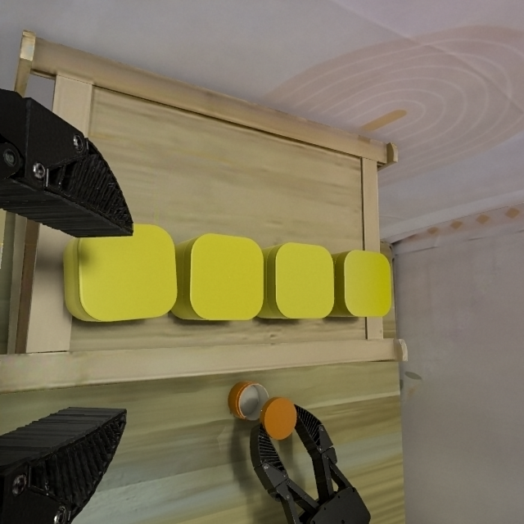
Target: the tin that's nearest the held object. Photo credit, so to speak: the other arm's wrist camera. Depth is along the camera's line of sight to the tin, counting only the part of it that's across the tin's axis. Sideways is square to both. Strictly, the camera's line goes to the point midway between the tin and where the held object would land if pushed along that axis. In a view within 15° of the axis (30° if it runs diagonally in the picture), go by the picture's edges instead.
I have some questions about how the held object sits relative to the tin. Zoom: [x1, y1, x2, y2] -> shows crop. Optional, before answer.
[200, 350, 310, 460]
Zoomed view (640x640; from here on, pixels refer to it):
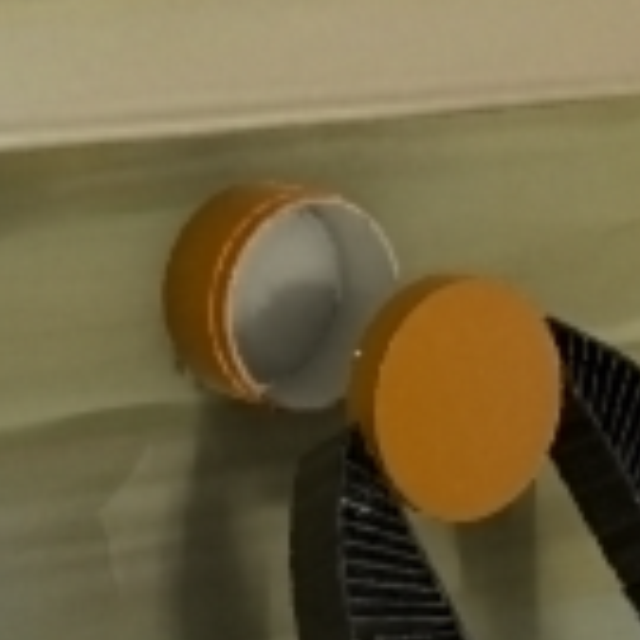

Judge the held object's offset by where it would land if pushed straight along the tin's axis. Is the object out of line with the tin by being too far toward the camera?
No
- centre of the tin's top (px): (315, 303)
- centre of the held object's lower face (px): (442, 390)
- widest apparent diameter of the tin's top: 219 px
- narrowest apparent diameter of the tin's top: 173 px
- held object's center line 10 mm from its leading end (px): (468, 398)
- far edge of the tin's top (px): (398, 327)
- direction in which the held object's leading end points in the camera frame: [-0.56, 0.12, 0.82]
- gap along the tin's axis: 43.5 mm
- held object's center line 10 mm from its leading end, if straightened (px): (468, 398)
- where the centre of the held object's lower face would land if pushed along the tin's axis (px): (336, 359)
